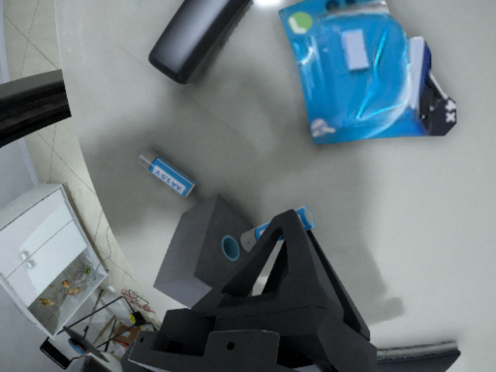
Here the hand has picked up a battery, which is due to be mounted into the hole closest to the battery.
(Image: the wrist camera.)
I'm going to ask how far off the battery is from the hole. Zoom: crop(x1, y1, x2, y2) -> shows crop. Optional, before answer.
crop(190, 220, 290, 320)
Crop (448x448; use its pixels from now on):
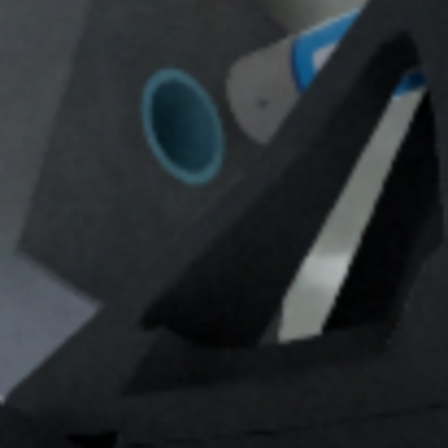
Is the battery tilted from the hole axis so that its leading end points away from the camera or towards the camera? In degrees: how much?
1° away
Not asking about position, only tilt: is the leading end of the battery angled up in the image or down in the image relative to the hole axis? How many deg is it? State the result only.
0°
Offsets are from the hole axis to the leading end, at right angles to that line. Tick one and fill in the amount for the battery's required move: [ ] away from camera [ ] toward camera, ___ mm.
Toward camera, 9.4 mm
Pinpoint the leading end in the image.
(250, 104)
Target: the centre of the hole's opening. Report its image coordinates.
(184, 125)
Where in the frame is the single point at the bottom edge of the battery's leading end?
(267, 146)
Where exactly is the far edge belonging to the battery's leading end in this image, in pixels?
(274, 95)
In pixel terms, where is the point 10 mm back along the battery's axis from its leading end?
(301, 84)
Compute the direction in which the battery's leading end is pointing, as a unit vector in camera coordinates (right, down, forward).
[-0.76, 0.42, 0.49]
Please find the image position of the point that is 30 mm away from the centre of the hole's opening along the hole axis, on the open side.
(348, 62)
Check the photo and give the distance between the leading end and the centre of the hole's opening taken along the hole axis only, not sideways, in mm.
6.1
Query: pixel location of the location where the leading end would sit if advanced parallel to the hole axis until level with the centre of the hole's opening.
(219, 116)
